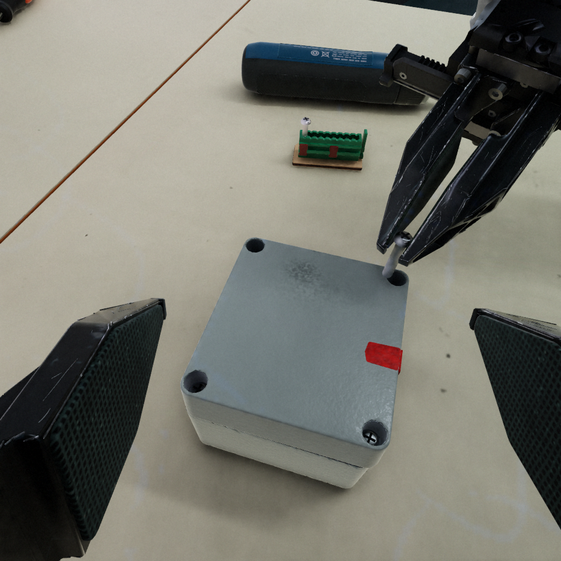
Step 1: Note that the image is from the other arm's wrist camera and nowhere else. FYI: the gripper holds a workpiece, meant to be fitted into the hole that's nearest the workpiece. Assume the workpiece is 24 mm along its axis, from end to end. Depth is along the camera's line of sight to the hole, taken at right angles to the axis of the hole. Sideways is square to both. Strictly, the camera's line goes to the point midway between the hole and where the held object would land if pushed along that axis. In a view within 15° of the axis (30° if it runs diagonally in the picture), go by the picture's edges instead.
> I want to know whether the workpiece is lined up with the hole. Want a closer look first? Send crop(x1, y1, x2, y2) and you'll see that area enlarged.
crop(340, 200, 440, 300)
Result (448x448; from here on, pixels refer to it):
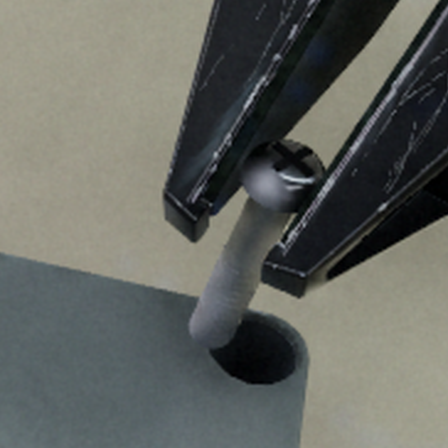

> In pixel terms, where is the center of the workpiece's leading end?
[208, 335]

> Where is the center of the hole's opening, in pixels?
[254, 348]

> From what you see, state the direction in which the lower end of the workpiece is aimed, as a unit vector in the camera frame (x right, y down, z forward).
[-0.09, 0.61, 0.79]

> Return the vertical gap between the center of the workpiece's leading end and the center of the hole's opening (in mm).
2.4

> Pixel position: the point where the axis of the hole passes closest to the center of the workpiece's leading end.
[260, 332]

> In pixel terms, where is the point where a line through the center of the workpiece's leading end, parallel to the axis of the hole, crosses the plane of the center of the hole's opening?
[202, 351]

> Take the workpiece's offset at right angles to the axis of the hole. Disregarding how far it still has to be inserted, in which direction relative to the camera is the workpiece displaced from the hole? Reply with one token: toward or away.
toward

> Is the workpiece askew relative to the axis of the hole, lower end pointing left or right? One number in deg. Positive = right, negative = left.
-4

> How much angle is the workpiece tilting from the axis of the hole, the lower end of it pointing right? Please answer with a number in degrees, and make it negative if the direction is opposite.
-4

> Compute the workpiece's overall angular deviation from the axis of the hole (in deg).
4
